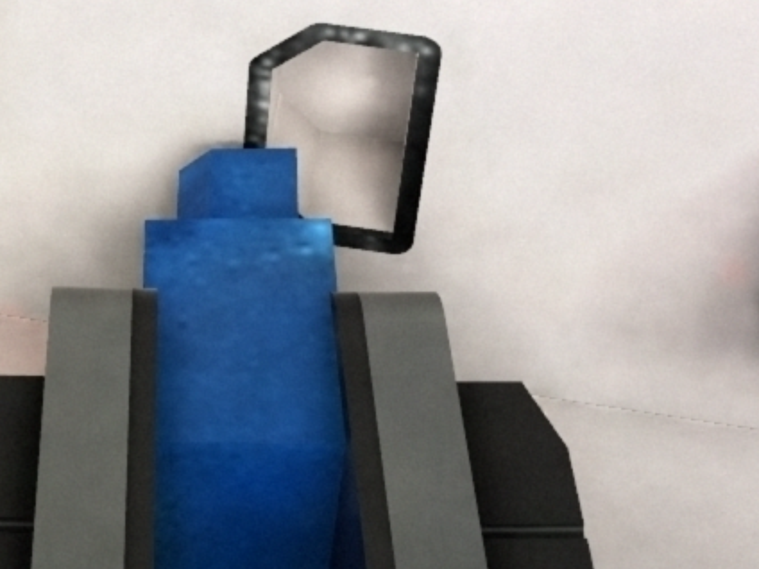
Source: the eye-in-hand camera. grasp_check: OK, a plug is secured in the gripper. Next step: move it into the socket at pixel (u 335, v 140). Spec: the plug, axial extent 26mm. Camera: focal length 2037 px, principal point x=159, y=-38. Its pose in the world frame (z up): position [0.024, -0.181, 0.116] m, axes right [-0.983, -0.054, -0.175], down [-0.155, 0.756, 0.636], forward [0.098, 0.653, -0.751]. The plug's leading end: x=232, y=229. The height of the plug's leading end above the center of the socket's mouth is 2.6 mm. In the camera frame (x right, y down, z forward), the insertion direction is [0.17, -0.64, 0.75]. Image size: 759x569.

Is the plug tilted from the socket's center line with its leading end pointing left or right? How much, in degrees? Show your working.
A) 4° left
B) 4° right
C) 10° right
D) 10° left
Leading end at x=232, y=229
20 mm back along its center line: x=240, y=461
If it were straight, that would be at x=187, y=458
The difference has a component of 53.5 px right
At about 15.59 px/mm, that's 53.5 / 15.59 = 3.4 mm
Its tail end leans asin(3.4 / 20) = 10° that way, so its leading end points left
Final answer: D

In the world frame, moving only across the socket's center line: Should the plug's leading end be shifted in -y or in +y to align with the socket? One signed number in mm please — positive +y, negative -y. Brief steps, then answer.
Move right ≈ 6.0 mm, along [-1.00, 0.03, 0.00]
Move away from the camera ≈ -8.2 mm, along [0.03, 1.00, 0.00]
y: 6.0 × 0.03 + -8.2 × 1.0 = -8.0 mm
Final answer: -8.0

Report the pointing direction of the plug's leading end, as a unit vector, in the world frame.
[0.17, 0.01, -0.99]

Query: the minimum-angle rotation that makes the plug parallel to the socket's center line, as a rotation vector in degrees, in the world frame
[-1, 10, 0]

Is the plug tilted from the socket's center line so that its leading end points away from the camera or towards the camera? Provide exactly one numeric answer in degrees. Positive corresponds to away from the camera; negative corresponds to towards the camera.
1

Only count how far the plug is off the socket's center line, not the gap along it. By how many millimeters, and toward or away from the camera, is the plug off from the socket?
8.2 mm away from the camera.

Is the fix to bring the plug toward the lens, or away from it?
Toward the lens, 8.2 mm.
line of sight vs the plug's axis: 48°
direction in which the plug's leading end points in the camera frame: [0.00, -0.65, 0.76]
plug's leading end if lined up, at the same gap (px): x=331, y=167
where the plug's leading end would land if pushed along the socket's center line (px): x=238, y=203
